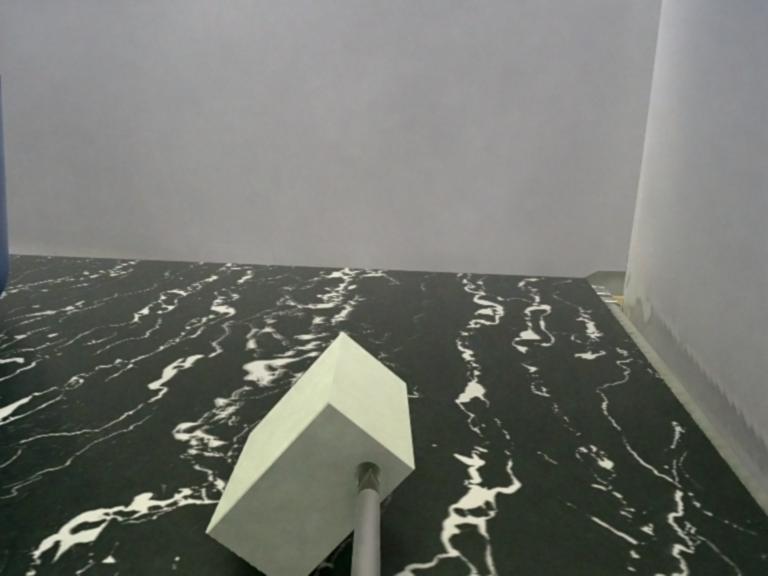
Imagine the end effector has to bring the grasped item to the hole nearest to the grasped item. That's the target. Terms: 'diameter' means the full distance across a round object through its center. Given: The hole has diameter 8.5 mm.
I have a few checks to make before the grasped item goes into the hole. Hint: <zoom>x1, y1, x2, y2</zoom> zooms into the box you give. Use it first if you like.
<zoom>310, 430, 420, 540</zoom>
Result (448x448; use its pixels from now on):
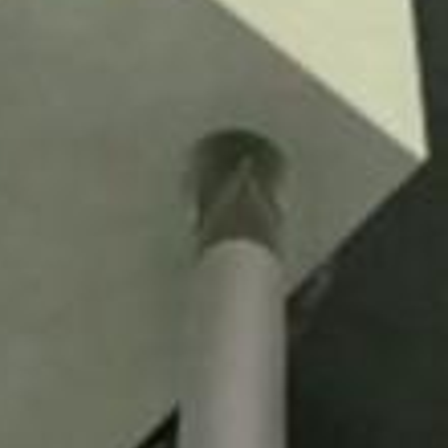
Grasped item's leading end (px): (241, 167)
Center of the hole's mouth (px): (233, 181)
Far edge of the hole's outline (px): (231, 233)
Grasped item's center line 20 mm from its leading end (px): (236, 316)
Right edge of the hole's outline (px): (293, 183)
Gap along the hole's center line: 1.8 mm
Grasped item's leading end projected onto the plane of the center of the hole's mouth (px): (242, 153)
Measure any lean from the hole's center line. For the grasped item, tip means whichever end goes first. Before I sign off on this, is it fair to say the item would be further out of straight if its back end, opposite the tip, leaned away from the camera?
No
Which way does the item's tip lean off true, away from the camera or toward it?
Away
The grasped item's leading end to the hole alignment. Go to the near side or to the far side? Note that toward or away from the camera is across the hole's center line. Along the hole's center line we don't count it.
Far side
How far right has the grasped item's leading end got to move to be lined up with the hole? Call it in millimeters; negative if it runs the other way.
-0.5
